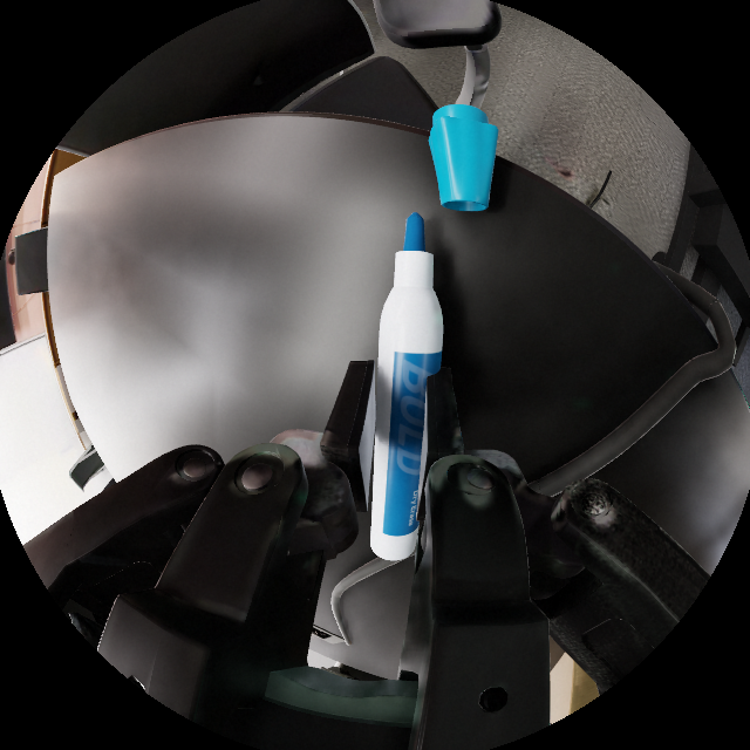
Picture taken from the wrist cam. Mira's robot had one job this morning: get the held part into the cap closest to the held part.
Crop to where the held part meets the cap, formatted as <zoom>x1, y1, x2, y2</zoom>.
<zoom>300, 160, 500, 360</zoom>
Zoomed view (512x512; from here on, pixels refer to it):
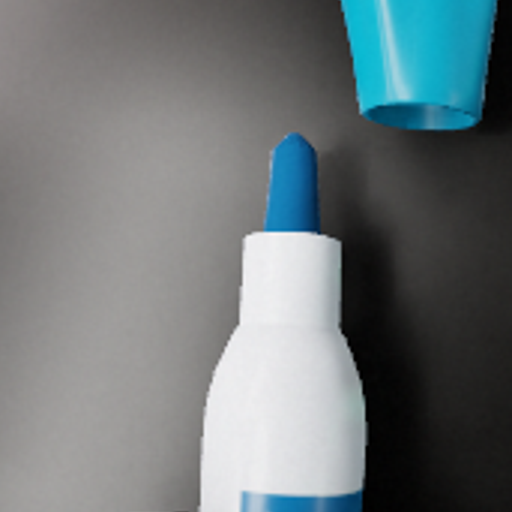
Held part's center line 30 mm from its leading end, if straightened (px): (289, 406)
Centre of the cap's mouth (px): (420, 117)
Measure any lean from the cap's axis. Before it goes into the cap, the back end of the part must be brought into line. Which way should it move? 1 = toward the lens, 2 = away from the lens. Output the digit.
2
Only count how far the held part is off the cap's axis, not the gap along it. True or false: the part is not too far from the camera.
False
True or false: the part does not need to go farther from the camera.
True
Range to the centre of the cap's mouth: 7.5 cm
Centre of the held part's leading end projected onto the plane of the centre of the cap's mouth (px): (294, 118)
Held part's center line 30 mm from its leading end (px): (285, 410)
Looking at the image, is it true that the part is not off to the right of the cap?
Yes
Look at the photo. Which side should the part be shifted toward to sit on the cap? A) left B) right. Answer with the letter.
B
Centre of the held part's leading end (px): (294, 135)
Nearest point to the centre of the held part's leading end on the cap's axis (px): (420, 135)
